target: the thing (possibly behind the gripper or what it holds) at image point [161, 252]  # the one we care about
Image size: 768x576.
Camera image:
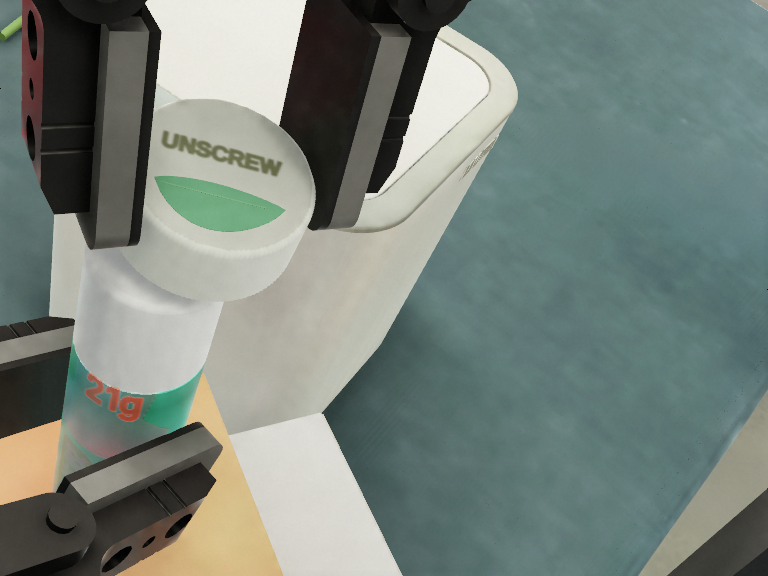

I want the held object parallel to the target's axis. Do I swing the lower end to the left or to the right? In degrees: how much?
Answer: 5 deg right
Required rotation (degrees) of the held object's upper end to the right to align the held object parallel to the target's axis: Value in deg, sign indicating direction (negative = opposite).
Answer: -5
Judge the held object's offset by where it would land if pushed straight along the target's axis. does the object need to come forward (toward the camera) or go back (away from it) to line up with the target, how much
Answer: forward, 5 mm
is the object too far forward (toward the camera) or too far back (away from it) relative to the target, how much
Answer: too far back, 5 mm
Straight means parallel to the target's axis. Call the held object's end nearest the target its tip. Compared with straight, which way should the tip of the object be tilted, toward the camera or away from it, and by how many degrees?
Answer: Toward the camera, 9°
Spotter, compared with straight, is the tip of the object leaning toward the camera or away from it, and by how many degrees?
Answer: Away from the camera, 9°
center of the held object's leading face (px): (204, 220)
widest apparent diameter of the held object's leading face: 192 px
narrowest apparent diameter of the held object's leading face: 150 px
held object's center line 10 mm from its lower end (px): (218, 186)
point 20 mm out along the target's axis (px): (179, 165)
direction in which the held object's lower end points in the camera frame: [-0.37, 0.50, 0.78]
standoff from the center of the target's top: 5 mm
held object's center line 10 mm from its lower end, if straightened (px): (214, 177)
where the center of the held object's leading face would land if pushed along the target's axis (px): (199, 241)
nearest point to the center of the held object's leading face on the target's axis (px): (165, 232)
